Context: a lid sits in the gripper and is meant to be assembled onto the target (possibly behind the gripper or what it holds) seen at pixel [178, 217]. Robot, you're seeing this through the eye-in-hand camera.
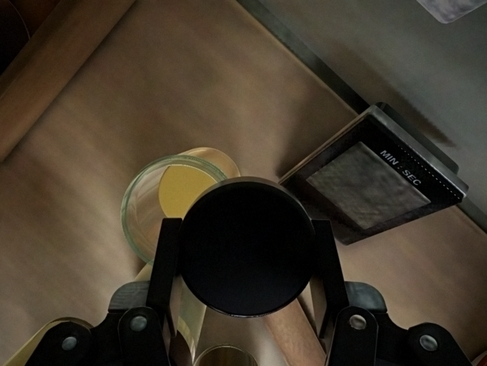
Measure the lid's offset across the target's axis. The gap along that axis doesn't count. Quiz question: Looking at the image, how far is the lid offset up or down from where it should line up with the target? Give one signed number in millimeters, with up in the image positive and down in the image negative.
-8 mm

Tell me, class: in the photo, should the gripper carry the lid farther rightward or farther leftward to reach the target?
It should carry it farther leftward.

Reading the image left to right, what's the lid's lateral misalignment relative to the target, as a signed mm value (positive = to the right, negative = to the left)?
+27 mm

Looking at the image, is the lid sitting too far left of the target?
No
